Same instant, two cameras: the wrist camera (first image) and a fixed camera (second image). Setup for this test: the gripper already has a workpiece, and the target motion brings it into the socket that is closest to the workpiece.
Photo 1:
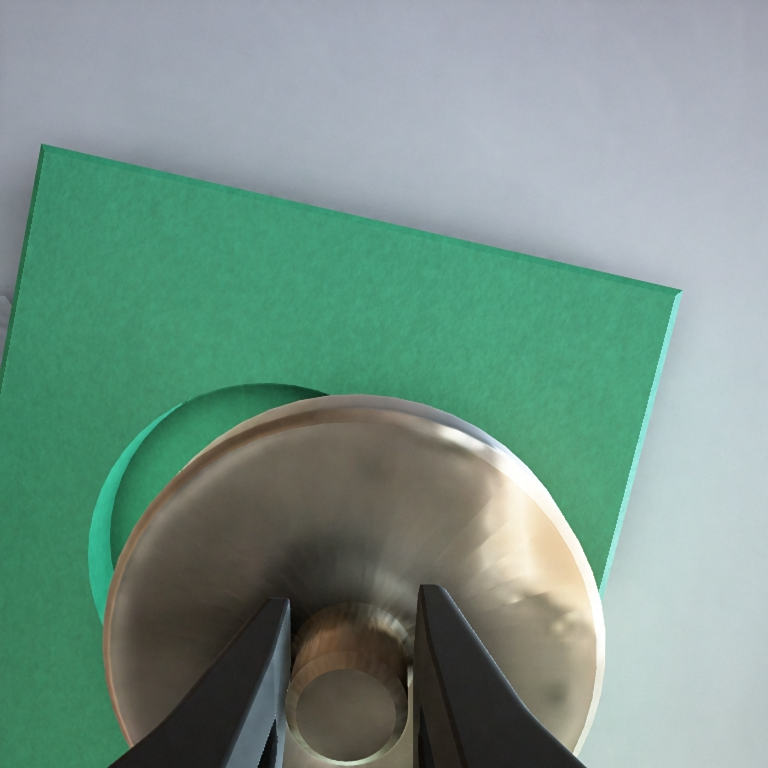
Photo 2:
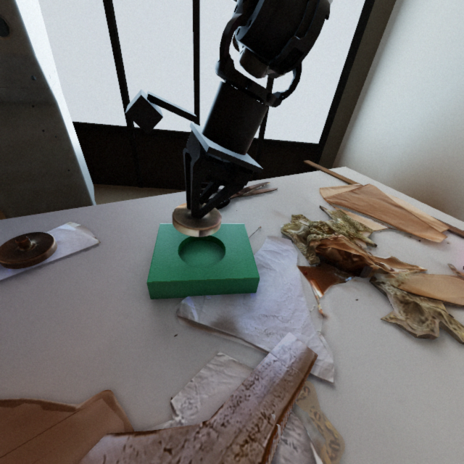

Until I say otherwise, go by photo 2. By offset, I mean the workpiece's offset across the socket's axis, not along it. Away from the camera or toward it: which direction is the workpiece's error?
Away from the camera.
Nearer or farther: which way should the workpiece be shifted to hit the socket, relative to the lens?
Nearer
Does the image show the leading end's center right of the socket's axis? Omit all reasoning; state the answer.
no
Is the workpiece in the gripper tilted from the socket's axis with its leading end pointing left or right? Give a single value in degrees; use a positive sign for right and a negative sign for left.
-4
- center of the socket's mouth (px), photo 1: (267, 561)
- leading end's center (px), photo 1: (357, 616)
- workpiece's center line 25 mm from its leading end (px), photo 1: (347, 704)
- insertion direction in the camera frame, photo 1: [0.01, -0.10, 1.00]
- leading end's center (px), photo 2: (197, 222)
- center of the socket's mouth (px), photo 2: (202, 249)
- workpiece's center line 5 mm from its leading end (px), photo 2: (197, 219)
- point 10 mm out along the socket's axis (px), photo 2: (202, 244)
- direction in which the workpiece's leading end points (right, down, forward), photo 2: [-0.15, 0.78, 0.61]
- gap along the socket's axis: 37 mm
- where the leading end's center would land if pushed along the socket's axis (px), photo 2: (197, 241)
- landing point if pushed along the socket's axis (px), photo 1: (364, 546)
